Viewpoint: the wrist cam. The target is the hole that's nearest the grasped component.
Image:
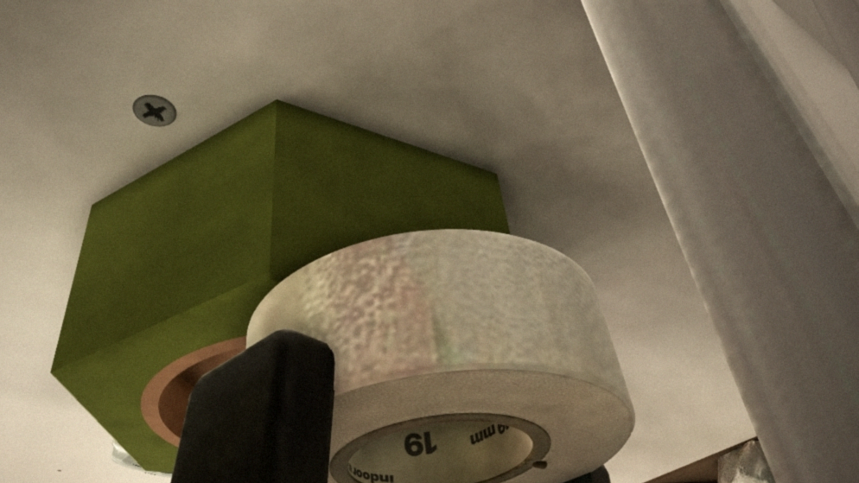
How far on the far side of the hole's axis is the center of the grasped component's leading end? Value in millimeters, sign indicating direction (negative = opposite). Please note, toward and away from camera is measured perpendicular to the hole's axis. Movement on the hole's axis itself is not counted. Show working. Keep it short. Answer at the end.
Leading end at (424, 337), hole at (312, 411)
Gap along the axis ≈ 3.4 mm
Pushed straight in, it lands at (422, 318)
Its miss has a component of 85.1 px toward the camera
Scale that way ≈ 2.6 px/mm
Offset = 85.1 / 2.6 = 32.7 mm
Final answer: -32.7
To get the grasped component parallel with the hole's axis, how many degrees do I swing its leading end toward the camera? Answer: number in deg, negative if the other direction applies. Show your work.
If it were straight, the grasped component would be seen about 61° from end-on
It's seen about 60° from end-on
Its rear end leans 61 - 60 = 1° toward the camera, so its leading end points away from the camera
Final answer: 1
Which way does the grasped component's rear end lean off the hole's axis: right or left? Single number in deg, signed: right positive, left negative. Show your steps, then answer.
Leading end at (424, 337)
20 mm back along its center line: (440, 461)
If it were straight, that would be at (438, 461)
The difference has a component of 1.9 px right
At about 7.11 px/mm, that's 1.9 / 7.11 = 0.3 mm
Its rear end leans asin(0.3 / 20) = 1° that way, so its leading end points left
Final answer: 1
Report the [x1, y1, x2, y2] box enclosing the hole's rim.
[158, 338, 458, 464]
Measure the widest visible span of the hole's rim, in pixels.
300 px
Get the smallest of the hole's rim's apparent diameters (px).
125 px
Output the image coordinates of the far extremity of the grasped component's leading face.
(417, 410)
